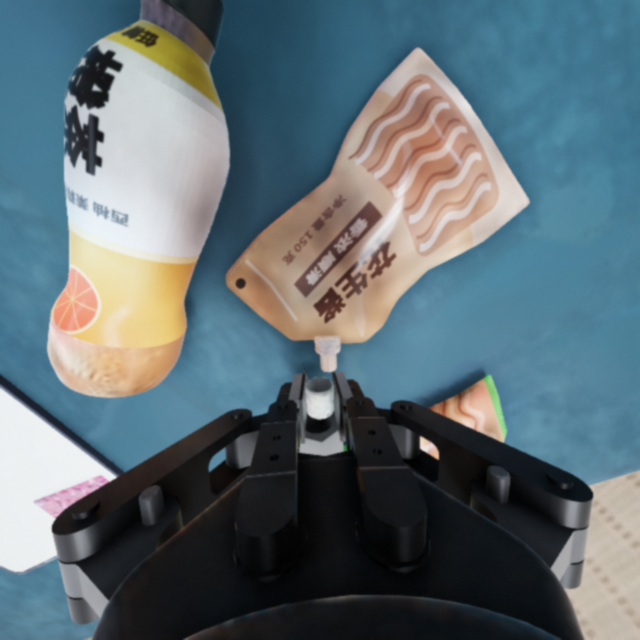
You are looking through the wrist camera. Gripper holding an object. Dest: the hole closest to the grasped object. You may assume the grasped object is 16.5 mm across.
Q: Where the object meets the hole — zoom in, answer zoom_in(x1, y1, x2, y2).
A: zoom_in(270, 360, 370, 460)
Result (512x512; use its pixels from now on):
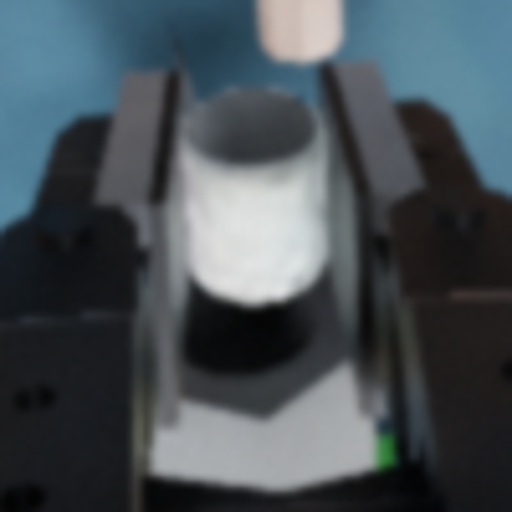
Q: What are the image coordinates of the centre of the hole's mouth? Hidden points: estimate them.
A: (240, 312)
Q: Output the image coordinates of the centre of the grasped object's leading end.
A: (257, 258)
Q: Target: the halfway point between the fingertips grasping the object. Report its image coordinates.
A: (255, 170)
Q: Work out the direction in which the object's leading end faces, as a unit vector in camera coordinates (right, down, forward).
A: [0.03, 0.92, 0.40]
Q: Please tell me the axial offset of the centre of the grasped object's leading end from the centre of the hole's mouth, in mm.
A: 6.3
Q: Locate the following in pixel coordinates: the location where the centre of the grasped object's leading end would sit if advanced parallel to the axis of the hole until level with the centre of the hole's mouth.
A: (259, 300)
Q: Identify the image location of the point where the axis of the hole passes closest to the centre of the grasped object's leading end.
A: (237, 270)
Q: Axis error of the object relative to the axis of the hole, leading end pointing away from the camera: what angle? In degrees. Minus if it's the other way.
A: 2
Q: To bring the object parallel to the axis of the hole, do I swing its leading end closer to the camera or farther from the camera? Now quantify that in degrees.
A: 2° closer
